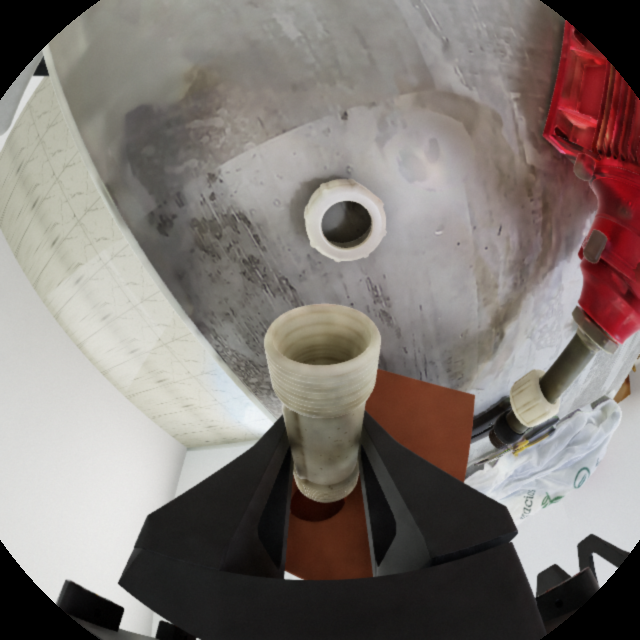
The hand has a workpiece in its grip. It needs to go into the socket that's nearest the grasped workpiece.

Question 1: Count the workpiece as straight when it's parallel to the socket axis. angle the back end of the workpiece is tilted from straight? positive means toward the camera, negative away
-3.4°

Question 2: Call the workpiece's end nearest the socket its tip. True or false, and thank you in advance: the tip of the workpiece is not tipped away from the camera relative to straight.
True

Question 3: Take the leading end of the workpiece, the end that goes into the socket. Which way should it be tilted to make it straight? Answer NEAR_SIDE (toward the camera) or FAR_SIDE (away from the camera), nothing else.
FAR_SIDE

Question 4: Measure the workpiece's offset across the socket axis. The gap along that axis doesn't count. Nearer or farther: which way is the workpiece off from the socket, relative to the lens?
Farther

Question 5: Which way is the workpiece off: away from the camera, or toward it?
away

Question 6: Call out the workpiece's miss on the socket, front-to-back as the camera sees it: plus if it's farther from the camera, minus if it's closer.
+5.0 mm

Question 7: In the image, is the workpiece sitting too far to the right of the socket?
Yes
